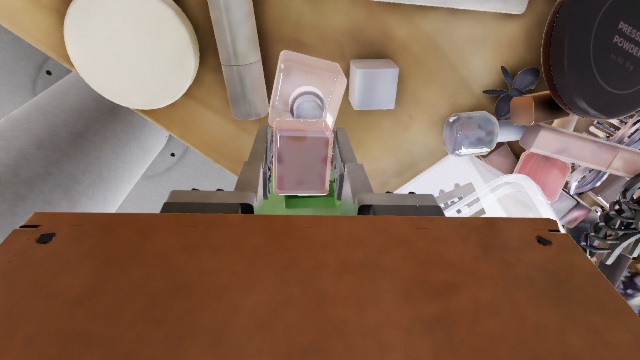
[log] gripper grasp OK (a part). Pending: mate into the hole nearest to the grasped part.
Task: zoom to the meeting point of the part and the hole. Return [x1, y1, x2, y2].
[150, 70, 330, 250]
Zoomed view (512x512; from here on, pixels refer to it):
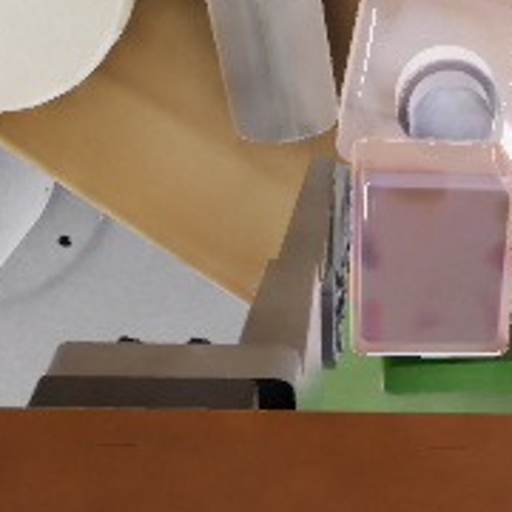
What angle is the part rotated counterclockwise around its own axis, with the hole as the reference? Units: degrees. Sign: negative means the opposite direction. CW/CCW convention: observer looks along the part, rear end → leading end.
2
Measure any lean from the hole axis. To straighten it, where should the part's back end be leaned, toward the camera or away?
It should be leaned toward the camera.
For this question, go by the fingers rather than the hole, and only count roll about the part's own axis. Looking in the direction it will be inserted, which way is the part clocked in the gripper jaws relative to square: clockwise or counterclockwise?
Counterclockwise
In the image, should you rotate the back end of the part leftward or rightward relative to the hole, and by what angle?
Leftward, 4°
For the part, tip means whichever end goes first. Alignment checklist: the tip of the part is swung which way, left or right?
left
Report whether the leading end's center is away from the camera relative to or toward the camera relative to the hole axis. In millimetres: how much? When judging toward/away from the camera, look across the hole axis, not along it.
8 mm toward
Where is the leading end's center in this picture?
(425, 328)
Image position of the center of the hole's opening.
(457, 351)
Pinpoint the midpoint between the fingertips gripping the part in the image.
(431, 202)
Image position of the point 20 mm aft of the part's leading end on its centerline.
(430, 227)
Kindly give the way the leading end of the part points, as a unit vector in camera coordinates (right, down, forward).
[-0.07, 0.91, 0.42]
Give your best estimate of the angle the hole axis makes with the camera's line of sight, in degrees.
56
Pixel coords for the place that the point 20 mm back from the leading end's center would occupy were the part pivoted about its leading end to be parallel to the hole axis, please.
(422, 233)
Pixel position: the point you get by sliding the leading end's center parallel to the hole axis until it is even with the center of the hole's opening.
(426, 375)
